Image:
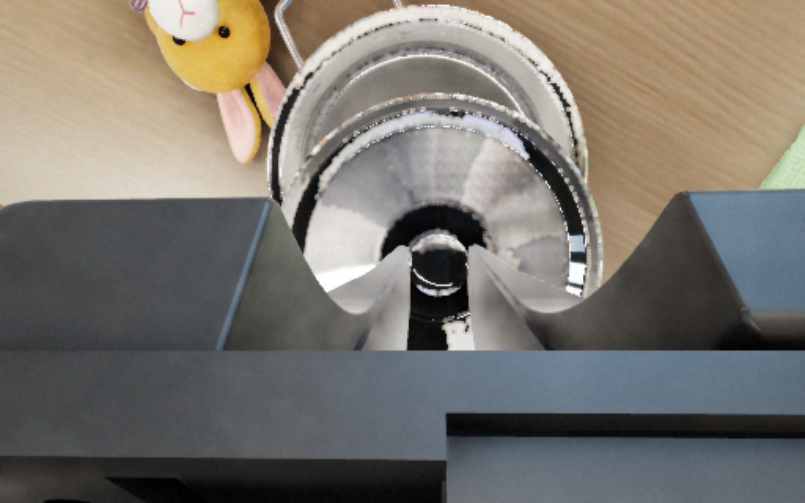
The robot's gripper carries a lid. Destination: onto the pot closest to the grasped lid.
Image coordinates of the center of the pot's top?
(426, 175)

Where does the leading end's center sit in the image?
(436, 260)

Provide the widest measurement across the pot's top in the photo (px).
327

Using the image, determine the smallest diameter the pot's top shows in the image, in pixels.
321

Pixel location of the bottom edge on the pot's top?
(425, 330)

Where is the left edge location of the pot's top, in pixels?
(265, 175)

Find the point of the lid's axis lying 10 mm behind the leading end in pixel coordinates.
(438, 264)

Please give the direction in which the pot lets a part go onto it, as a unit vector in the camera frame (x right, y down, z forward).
[0.01, -0.18, 0.98]

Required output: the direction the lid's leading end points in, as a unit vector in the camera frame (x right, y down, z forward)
[0.01, -0.10, 1.00]

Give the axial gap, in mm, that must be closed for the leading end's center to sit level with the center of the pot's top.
Can't tell exactly from nearly end-on: probably 0 to 10 mm. A side view would settle it.

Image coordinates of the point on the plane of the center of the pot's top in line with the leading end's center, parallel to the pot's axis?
(435, 256)

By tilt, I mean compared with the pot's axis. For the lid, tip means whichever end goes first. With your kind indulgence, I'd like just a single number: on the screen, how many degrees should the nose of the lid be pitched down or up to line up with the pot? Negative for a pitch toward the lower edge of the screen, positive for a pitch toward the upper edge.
+5°

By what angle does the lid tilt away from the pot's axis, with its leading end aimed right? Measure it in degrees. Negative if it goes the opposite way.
0

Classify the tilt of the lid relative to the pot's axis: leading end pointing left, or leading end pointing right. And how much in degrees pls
0 deg

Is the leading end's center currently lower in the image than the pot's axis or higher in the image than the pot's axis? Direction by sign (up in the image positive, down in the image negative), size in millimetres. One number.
-25.3
